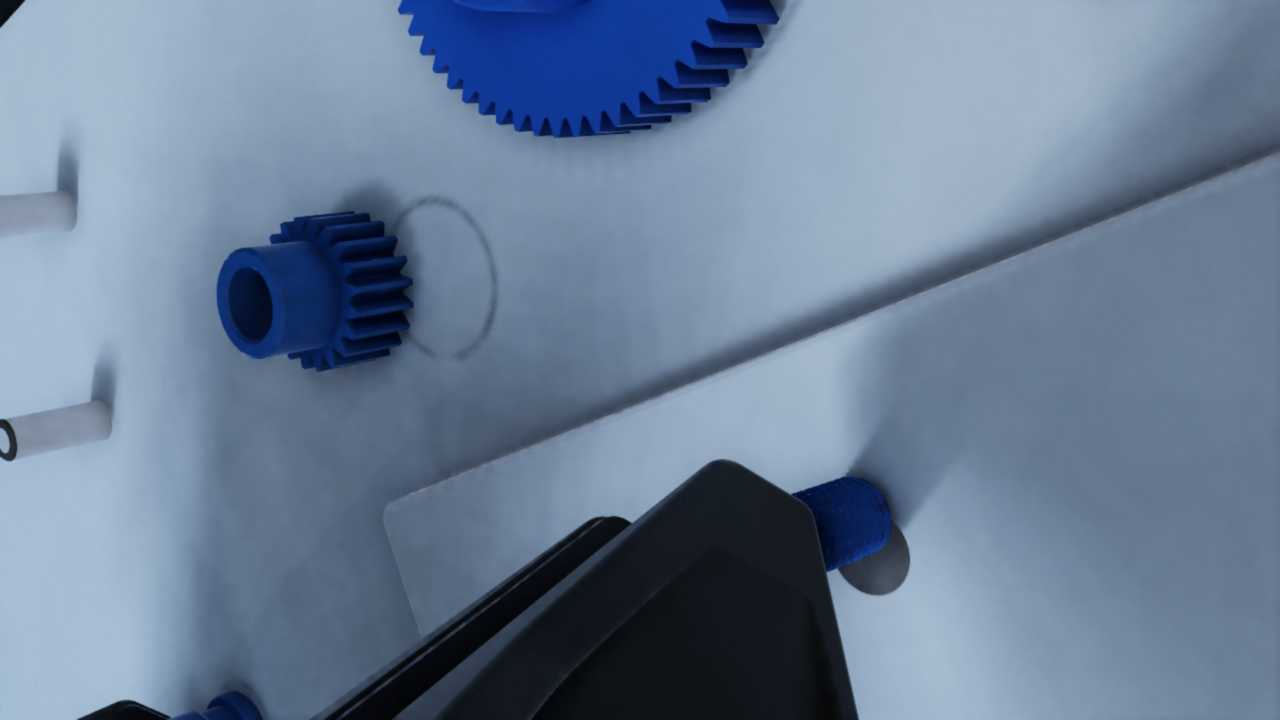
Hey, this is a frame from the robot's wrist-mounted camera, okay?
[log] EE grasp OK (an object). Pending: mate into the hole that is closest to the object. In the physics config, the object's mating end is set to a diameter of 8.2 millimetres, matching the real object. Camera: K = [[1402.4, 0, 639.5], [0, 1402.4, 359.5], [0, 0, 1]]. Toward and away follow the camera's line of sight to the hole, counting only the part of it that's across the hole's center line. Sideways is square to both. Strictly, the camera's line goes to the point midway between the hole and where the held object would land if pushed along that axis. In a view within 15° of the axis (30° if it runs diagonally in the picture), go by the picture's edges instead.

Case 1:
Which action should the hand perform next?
Tilt the object's tail end 3 degrees toward the bottom of the picture, pivoting on its leading end. Move the object 4 mm toward the bottom of the picture and 2 mm to the far side. Then guide it straight in.
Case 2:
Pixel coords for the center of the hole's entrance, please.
(869, 552)
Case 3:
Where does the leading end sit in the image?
(857, 515)
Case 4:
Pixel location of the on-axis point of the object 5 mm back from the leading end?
(830, 525)
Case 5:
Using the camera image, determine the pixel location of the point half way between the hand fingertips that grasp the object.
(691, 513)
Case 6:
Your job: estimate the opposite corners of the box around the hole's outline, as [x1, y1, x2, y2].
[831, 509, 908, 594]
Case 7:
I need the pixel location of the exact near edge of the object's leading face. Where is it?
(888, 499)
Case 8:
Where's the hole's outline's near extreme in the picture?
(902, 536)
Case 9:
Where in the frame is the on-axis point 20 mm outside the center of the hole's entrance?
(759, 610)
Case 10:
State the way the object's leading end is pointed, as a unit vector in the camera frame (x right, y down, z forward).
[0.65, -0.11, 0.75]
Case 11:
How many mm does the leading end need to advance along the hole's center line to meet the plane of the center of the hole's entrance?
2 mm
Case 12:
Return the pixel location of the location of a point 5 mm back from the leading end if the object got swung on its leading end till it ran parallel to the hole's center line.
(831, 527)
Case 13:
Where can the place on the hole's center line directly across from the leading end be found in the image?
(860, 557)
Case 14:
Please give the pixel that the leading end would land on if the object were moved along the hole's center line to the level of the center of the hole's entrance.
(866, 511)
